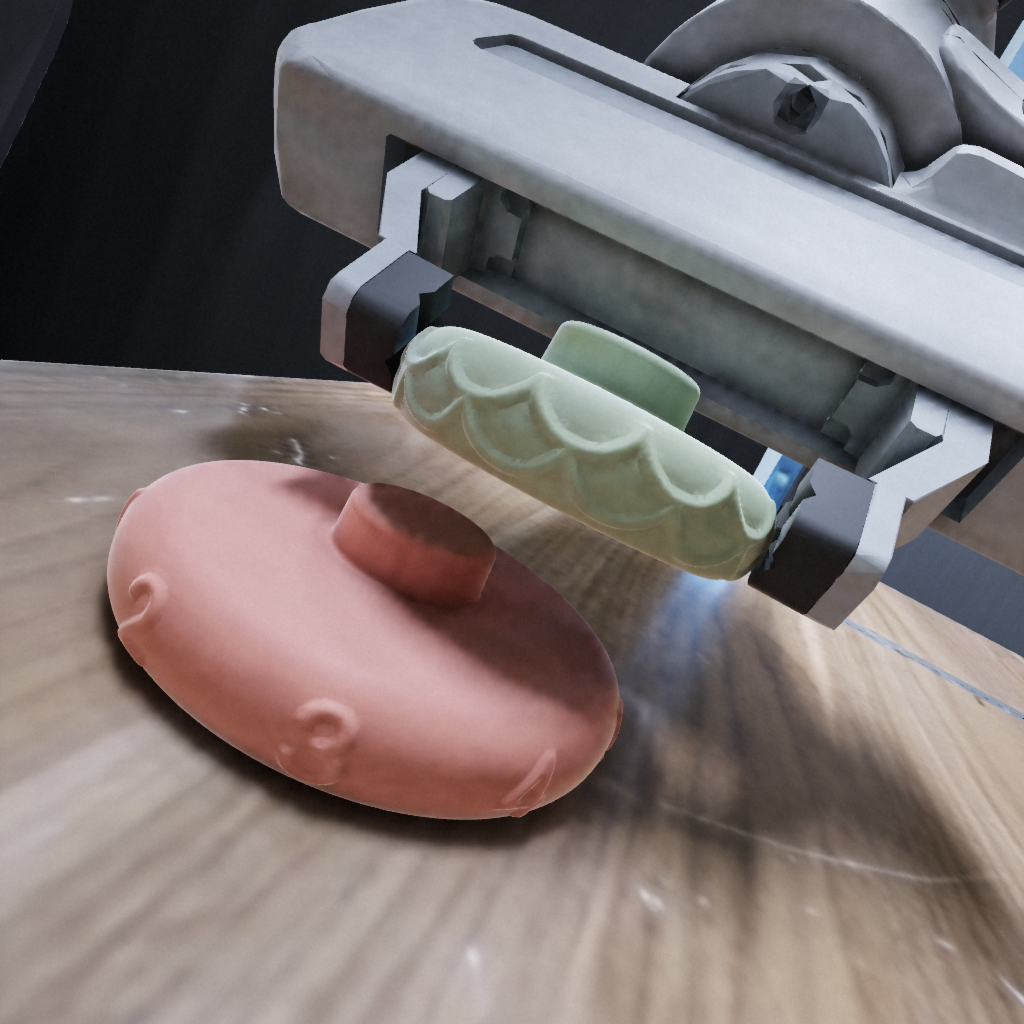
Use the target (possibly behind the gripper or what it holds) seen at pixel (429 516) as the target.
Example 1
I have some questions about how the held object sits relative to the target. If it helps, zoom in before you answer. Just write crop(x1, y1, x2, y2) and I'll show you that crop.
crop(270, 210, 850, 790)
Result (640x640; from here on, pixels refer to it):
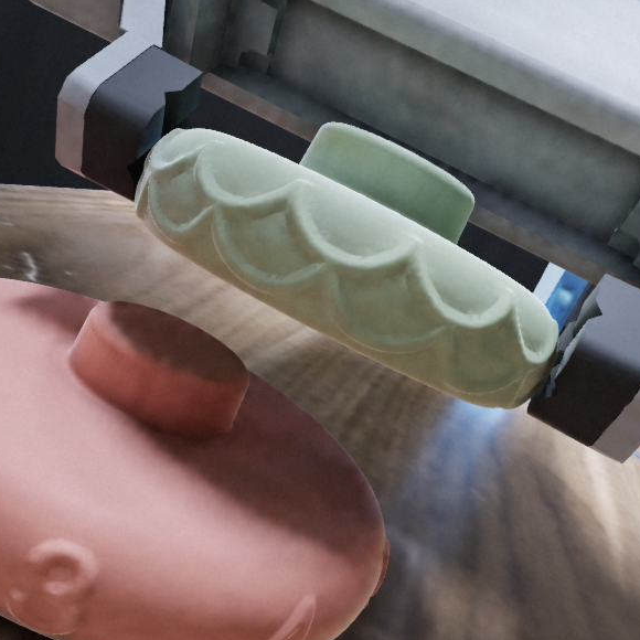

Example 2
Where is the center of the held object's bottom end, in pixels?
x=317, y=317

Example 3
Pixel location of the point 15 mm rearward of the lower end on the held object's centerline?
x=363, y=230

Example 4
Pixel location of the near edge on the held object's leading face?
x=327, y=340

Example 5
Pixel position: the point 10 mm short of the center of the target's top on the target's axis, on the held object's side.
x=203, y=279

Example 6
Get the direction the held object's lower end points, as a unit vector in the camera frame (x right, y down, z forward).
[-0.46, 0.88, 0.10]

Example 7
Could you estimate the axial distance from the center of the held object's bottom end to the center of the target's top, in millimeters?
11

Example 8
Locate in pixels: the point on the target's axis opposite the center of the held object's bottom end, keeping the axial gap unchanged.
x=206, y=272

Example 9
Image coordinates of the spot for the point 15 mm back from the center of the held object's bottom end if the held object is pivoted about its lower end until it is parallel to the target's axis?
x=363, y=230

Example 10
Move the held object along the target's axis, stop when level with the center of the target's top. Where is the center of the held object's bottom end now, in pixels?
x=285, y=379

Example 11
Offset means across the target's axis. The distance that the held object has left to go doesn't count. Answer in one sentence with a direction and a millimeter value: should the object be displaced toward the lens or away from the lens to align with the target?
It should be displaced 6 mm toward the lens.

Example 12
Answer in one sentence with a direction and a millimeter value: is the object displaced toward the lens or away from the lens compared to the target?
It is displaced 6 mm away from the lens.

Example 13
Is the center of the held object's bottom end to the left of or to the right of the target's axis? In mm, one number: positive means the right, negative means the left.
18

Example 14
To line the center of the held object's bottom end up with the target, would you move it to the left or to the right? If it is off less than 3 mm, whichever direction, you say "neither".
left

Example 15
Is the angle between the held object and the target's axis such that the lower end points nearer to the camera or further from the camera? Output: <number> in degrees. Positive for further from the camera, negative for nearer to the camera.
-8

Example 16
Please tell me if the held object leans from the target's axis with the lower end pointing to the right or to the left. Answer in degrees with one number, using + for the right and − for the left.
-1

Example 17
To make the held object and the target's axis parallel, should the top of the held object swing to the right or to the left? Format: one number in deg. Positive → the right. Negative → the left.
-1
